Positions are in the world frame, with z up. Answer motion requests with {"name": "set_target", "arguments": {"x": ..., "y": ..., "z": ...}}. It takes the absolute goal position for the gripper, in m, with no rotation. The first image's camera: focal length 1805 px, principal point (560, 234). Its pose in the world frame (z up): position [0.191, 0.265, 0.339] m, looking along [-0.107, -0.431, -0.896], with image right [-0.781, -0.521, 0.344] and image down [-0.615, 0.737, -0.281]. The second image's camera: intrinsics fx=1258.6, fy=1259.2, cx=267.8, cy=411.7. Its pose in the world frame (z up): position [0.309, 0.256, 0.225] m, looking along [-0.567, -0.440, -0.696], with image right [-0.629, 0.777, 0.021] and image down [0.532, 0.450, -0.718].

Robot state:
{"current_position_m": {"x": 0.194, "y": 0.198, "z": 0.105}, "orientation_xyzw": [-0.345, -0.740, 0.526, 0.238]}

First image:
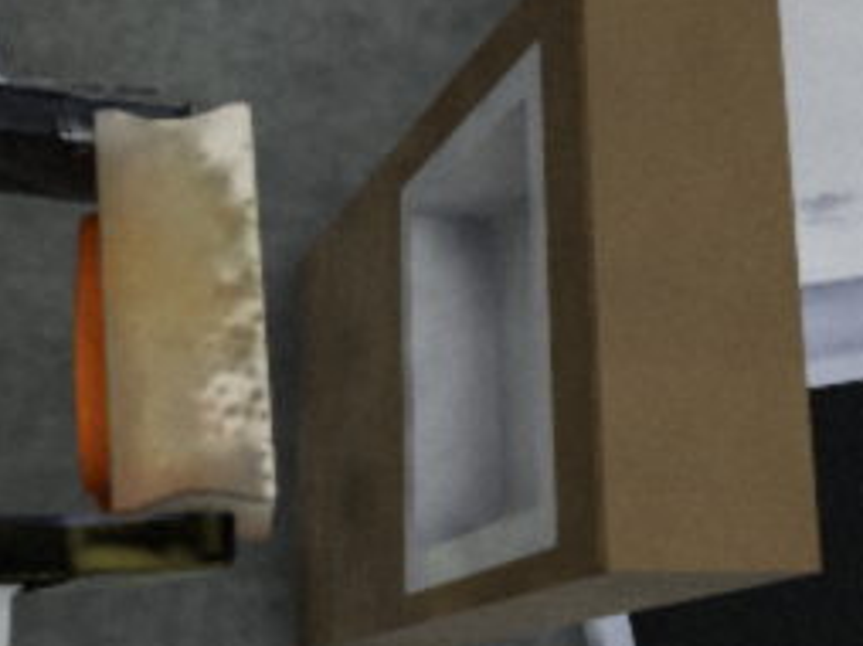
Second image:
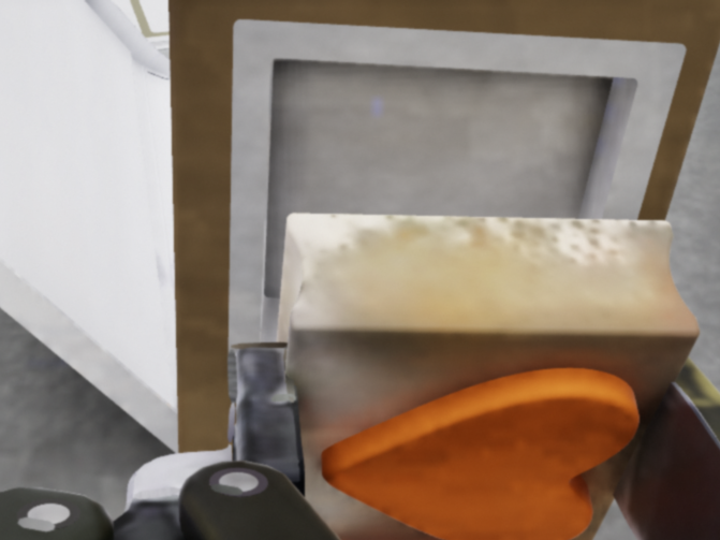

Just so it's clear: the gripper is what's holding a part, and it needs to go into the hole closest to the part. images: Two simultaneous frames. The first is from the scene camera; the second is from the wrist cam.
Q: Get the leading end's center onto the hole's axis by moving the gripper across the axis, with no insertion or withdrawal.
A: {"name": "set_target", "arguments": {"x": 0.195, "y": 0.197, "z": 0.104}}
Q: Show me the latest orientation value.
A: [-0.345, -0.740, 0.526, 0.238]
